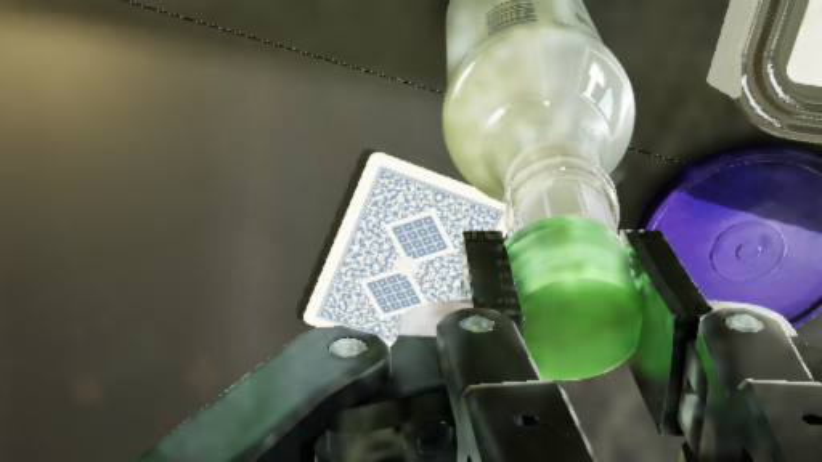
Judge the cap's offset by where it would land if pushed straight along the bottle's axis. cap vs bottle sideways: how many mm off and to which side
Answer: 3 mm, left
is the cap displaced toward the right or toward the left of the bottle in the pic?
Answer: toward the left
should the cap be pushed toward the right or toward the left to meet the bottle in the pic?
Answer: toward the right
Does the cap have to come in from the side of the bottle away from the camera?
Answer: No
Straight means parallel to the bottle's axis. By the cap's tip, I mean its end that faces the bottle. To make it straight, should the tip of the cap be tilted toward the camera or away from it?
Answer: The tip should be tilted 8° away from the camera.
